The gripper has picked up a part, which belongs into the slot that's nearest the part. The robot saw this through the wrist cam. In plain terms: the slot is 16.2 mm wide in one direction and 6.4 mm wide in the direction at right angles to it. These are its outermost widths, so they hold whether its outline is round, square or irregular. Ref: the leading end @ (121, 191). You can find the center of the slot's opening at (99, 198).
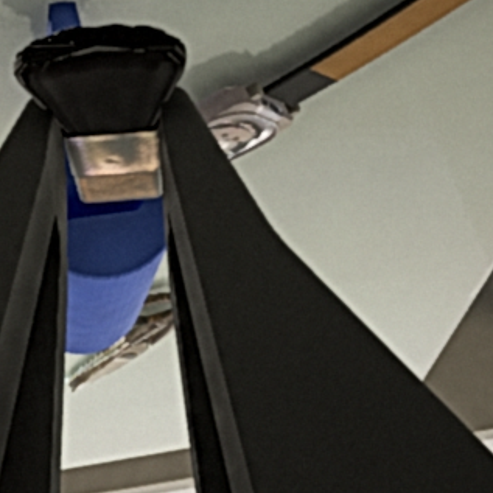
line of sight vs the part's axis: 24°
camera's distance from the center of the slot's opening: 14.8 cm
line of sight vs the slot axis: 25°
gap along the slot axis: 22.6 mm
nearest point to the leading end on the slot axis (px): (112, 136)
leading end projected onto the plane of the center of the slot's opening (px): (106, 248)
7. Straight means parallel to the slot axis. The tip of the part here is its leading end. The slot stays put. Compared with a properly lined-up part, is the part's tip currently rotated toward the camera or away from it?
The tip is rotated 4° away from the camera.
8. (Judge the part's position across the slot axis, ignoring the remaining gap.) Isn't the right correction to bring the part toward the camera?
No
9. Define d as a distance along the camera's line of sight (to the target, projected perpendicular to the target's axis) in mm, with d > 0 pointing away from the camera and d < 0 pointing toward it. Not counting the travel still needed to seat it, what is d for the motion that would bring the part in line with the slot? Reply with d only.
8.6
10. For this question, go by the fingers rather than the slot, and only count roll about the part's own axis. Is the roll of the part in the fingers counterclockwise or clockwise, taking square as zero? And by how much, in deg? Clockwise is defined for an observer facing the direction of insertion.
1° counterclockwise
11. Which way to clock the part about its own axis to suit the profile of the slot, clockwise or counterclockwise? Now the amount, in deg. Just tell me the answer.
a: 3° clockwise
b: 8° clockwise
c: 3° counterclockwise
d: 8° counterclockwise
d
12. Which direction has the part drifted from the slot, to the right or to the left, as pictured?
It has drifted to the right.
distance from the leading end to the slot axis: 9.2 mm
